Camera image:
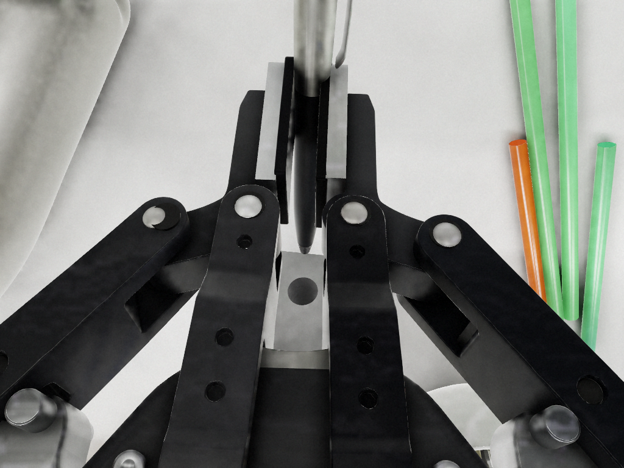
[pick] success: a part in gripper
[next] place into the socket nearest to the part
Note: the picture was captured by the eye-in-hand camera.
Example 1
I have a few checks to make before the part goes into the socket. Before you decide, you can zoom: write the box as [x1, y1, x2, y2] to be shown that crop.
[230, 180, 360, 310]
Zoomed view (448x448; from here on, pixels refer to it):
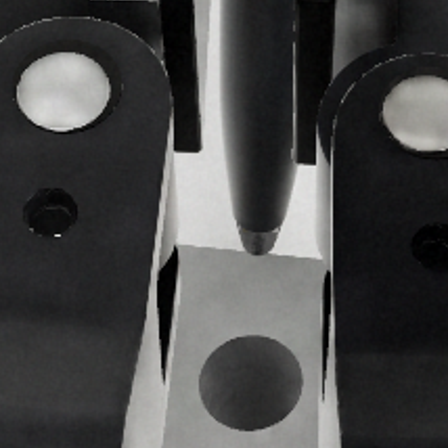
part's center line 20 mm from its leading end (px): (262, 135)
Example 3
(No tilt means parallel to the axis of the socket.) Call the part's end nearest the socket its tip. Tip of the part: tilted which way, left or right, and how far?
7° to the left
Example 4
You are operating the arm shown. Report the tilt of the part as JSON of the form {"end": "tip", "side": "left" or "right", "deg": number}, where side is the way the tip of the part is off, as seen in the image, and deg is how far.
{"end": "tip", "side": "left", "deg": 7}
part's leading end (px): (258, 245)
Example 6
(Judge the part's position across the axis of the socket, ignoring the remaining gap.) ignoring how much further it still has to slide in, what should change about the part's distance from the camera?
make it closer
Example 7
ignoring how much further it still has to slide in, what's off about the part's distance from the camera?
it's too far
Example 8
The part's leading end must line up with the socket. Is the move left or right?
left
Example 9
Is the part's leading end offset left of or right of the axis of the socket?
right
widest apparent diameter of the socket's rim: 104 px
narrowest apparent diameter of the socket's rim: 95 px
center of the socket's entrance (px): (250, 382)
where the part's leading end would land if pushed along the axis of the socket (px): (273, 333)
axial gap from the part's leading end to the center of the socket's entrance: 22.0 mm
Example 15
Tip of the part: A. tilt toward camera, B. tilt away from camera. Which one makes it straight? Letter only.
B
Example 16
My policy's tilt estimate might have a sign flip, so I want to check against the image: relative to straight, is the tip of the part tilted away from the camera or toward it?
The tip is tilted toward the camera.
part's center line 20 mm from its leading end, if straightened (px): (241, 148)
